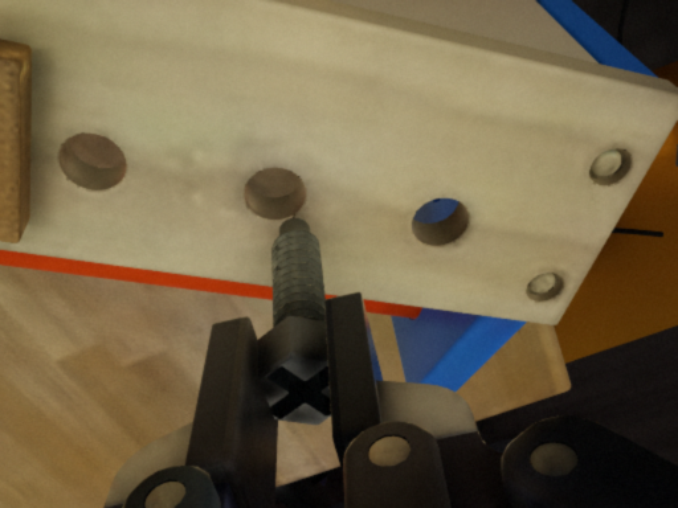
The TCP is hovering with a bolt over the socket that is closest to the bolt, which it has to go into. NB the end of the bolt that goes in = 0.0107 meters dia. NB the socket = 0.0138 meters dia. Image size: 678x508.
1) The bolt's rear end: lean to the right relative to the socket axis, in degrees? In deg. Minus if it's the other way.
-1
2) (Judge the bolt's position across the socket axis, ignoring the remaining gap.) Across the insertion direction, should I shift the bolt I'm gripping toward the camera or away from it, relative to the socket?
I should shift it toward the camera.
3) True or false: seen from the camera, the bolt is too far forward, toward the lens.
False
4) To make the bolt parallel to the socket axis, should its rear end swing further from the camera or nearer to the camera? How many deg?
1° further
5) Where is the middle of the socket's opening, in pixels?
(275, 195)
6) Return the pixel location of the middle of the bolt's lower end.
(294, 229)
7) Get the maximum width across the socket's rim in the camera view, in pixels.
62
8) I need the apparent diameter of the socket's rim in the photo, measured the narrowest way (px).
52
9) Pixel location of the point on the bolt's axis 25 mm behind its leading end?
(299, 297)
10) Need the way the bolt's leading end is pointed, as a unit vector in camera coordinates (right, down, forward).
[-0.09, -0.59, 0.80]
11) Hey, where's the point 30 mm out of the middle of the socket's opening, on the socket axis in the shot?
(279, 277)
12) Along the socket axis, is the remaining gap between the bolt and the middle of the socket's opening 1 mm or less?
Yes
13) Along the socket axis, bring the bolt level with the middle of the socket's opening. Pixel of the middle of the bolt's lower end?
(294, 228)
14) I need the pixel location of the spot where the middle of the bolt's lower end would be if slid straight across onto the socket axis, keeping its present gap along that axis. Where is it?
(275, 196)
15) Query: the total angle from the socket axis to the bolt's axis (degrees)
1
